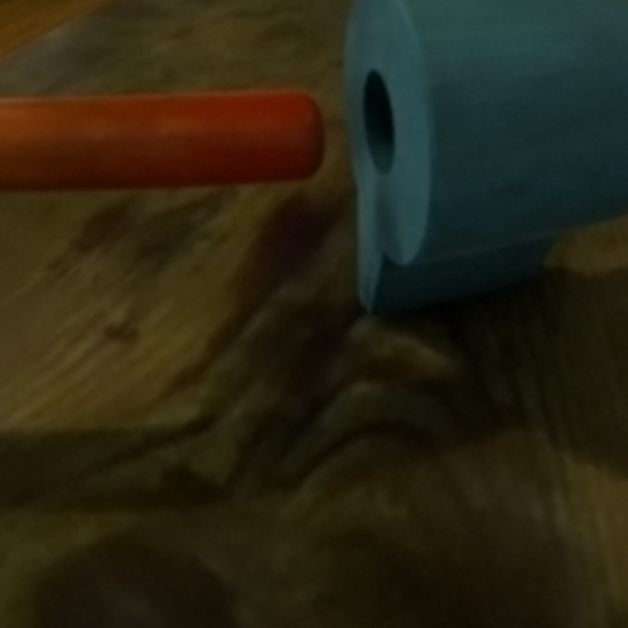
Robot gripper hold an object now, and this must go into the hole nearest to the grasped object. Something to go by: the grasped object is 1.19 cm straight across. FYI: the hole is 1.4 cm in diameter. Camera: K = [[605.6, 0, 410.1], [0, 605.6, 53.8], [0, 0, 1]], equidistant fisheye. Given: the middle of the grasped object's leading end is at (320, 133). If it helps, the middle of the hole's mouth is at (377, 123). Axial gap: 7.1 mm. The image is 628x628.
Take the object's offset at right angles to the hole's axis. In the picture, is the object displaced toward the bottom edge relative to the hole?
Yes
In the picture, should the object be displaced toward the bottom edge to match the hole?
No
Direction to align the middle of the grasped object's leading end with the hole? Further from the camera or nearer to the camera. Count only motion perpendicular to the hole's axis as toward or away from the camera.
nearer
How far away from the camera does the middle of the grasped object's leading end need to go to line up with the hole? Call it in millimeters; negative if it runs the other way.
-3
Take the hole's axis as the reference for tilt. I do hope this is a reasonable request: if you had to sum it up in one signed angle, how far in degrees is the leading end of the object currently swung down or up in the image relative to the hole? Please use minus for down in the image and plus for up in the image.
-2.5°
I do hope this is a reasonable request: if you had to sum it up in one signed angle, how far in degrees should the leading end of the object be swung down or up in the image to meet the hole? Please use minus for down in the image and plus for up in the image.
+2.5°
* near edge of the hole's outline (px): (393, 121)
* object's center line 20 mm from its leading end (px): (168, 141)
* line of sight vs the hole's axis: 74.4°
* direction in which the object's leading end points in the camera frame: [0.94, -0.03, 0.34]
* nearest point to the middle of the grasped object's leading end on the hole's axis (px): (324, 128)
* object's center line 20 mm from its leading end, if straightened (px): (168, 148)
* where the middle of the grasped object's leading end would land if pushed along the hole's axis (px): (372, 128)
